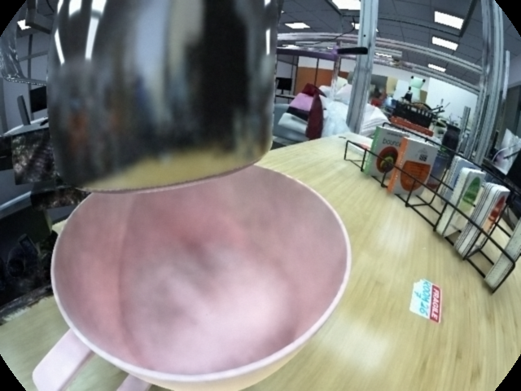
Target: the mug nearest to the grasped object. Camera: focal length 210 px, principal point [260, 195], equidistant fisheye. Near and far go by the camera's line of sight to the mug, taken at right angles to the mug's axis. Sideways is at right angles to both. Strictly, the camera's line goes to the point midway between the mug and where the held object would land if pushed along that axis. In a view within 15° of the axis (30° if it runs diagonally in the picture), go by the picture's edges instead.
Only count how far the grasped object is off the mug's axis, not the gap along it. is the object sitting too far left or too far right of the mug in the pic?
too far left
